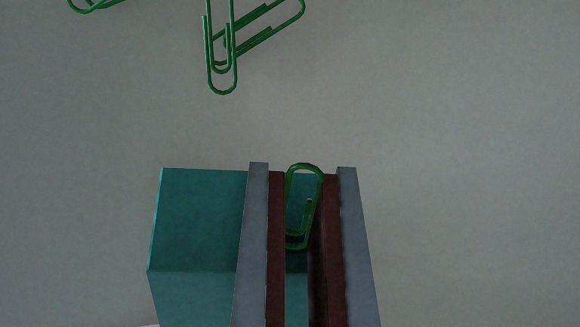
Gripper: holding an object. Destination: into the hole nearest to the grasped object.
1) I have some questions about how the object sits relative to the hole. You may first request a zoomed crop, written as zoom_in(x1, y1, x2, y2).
zoom_in(200, 150, 350, 300)
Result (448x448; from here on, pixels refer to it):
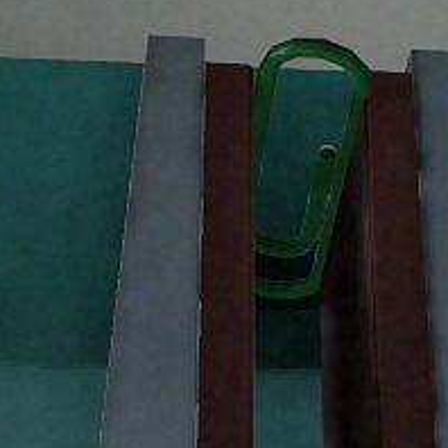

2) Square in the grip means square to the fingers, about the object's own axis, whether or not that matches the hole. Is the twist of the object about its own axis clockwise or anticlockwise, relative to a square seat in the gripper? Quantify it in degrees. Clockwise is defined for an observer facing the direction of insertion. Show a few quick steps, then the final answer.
Across its leading end, its midline runs from [225, 284] to [306, 301]
Square in the fingers, that would run from [224, 291] to [307, 294]
So it's rolled about 11° clockwise
So: 11 deg clockwise

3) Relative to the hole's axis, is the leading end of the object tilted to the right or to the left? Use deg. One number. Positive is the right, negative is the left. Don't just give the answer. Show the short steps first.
Leading end at [266, 292]
30 mm back along its center line: [313, 40]
If it were straight, that would be at [308, 49]
The difference has a component of 3.9 px to the right
At about 16.94 px/mm, that's 3.9 / 16.94 = 0.2 mm
Its back end leans asin(0.2 / 30) = 0° that way
So: 0

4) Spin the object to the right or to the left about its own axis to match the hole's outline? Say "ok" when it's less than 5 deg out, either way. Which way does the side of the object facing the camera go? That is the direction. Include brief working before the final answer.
Across its leading end, its midline runs from [225, 284] to [306, 301]
Matched to the hole, that would run from [224, 291] to [307, 294]
So it's rolled about 12° to the left
So: right

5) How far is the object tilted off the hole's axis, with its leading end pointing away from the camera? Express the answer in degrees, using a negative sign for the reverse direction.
-1

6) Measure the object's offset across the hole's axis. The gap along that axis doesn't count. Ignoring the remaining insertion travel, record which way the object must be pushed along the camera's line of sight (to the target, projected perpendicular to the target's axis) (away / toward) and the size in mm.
Away, 1.7 mm

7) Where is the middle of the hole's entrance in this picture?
[263, 278]

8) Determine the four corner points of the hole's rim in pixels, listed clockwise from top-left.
[182, 246], [342, 251], [345, 311], [181, 307]

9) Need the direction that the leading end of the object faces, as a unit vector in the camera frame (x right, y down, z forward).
[-0.10, 0.61, 0.79]

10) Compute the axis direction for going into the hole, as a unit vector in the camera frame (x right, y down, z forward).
[-0.08, 0.59, 0.80]

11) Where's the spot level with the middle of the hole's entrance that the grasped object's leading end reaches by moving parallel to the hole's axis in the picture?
[264, 300]

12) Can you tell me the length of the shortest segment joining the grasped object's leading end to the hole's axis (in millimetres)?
1.8
